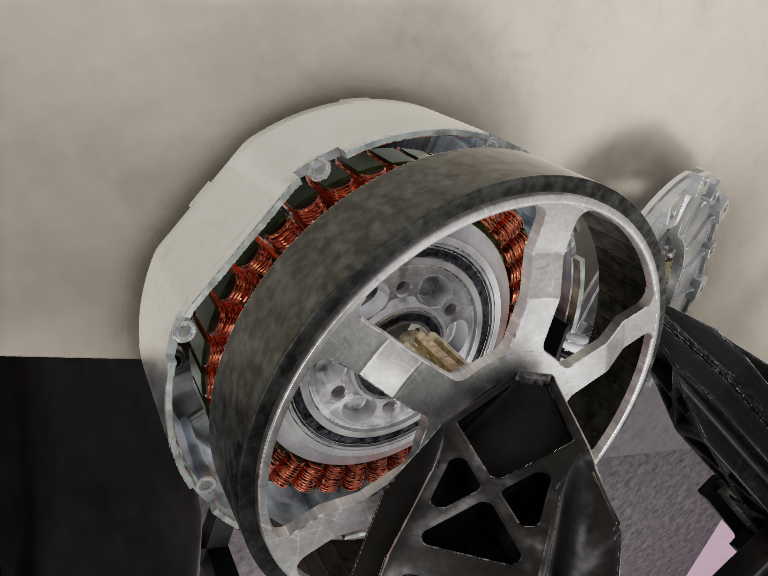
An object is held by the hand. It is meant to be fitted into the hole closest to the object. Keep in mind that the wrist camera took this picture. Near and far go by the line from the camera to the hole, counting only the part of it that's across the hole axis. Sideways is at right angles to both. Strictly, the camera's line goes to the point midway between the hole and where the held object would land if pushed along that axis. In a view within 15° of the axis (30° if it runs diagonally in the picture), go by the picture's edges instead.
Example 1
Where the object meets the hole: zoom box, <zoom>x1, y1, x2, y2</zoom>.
<zoom>330, 220, 530, 420</zoom>
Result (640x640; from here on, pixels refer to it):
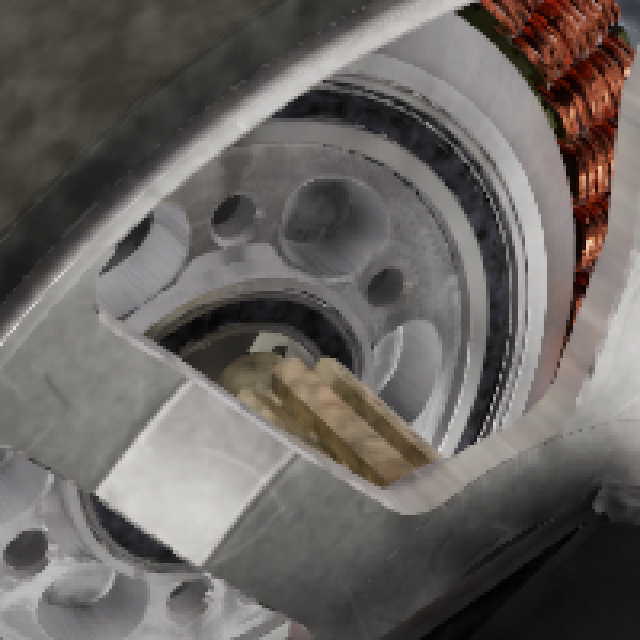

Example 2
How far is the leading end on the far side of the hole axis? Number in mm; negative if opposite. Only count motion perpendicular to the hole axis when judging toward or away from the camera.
-3.4

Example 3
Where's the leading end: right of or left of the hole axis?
right

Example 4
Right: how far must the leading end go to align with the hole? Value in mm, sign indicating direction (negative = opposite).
-2.8

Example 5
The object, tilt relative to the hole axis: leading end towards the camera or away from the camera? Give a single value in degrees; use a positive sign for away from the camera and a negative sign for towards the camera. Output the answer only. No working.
-1

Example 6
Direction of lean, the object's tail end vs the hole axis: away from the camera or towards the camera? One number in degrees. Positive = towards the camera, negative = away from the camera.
-1
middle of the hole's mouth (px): (226,434)
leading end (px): (248,392)
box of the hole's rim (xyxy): [123, 332, 324, 532]
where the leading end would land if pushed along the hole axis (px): (232,376)
